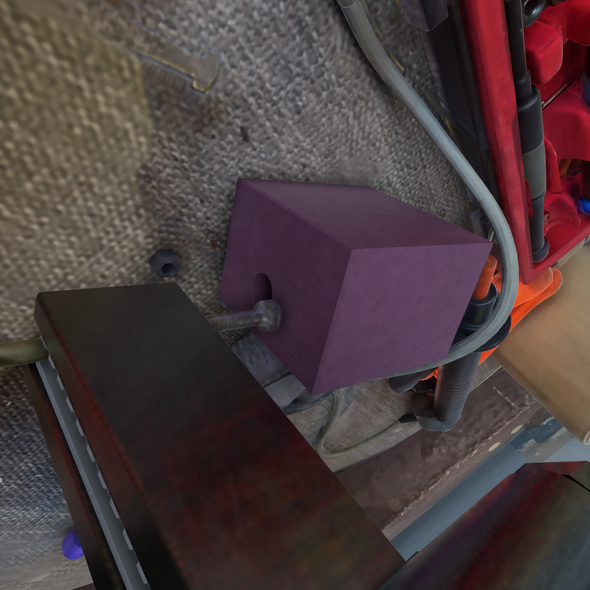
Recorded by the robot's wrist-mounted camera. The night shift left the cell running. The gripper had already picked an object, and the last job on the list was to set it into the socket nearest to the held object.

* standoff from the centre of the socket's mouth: 1 mm

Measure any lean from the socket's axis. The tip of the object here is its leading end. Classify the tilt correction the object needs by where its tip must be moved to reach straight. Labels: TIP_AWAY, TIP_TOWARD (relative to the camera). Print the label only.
TIP_TOWARD

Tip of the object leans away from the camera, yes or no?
Yes

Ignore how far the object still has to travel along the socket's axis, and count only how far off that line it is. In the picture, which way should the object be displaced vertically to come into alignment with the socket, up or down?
Up

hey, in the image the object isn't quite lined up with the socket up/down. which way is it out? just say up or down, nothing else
down
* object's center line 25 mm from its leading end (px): (176, 329)

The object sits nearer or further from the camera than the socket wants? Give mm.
Nearer, 5 mm.
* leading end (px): (274, 314)
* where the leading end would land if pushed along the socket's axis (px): (276, 314)
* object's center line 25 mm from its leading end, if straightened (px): (168, 329)
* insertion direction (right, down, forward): [0.80, -0.09, 0.59]
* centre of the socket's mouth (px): (262, 291)
